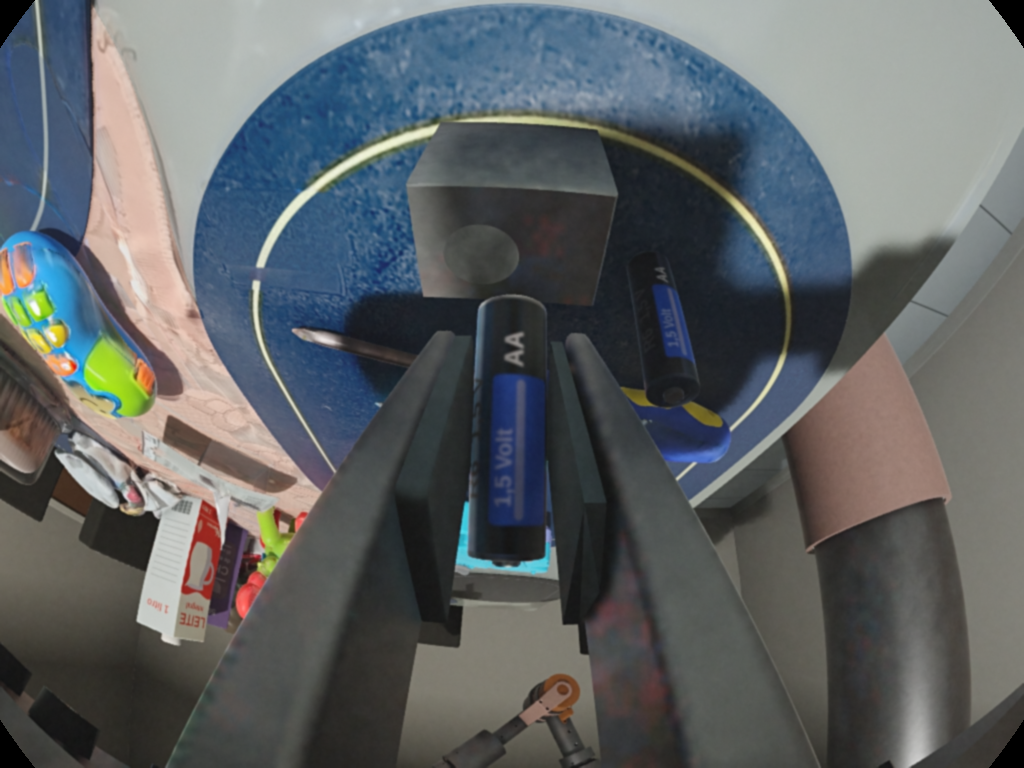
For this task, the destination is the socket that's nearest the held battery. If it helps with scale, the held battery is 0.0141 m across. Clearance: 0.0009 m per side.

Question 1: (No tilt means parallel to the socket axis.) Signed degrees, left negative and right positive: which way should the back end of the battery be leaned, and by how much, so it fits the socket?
-4°
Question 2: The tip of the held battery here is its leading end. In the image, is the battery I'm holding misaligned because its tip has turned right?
No
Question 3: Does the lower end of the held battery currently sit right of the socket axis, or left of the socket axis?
Right
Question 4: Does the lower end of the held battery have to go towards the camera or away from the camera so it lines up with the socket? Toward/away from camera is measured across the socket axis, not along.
Towards
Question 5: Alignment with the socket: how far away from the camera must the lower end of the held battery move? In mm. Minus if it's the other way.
-7
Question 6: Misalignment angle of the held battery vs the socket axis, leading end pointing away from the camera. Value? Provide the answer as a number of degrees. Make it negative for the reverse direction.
-17
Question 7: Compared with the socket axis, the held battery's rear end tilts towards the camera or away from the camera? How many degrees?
Away, 17 deg
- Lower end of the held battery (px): (512, 309)
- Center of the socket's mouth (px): (480, 255)
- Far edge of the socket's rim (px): (478, 283)
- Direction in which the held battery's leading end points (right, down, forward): [0.02, -0.95, 0.30]
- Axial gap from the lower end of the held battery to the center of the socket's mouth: 8 mm
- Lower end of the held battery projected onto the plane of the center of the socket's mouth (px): (514, 283)
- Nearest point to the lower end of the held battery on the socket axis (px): (476, 281)
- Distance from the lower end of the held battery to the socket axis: 10 mm
